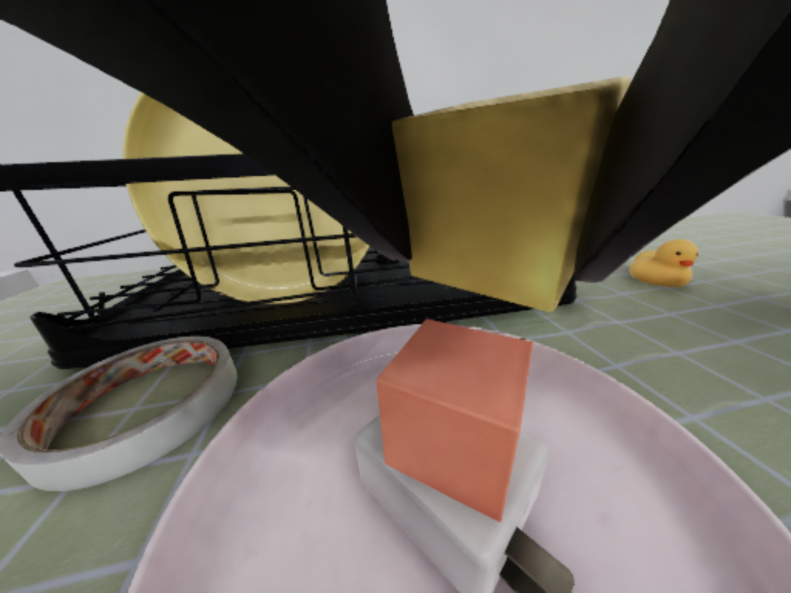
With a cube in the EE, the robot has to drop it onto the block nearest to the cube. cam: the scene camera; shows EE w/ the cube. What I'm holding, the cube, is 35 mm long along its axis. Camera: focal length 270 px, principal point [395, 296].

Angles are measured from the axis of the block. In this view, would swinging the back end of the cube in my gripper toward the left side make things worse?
Yes
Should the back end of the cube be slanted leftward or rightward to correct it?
It should be slanted rightward.
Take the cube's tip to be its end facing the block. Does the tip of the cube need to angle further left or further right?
Further left
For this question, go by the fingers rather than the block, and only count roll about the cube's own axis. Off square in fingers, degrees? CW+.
+11°
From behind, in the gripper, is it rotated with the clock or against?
with
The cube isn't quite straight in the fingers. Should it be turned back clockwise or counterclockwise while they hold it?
It should be turned back counterclockwise, 11 degrees.
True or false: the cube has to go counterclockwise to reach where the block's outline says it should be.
True.
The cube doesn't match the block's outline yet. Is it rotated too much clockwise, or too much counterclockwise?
It's rotated too much clockwise.
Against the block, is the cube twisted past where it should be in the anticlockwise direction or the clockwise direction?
clockwise
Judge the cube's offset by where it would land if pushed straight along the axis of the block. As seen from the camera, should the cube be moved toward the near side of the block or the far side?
near
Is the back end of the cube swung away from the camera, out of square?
No
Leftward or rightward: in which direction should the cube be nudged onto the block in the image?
Leftward
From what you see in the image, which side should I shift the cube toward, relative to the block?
The left
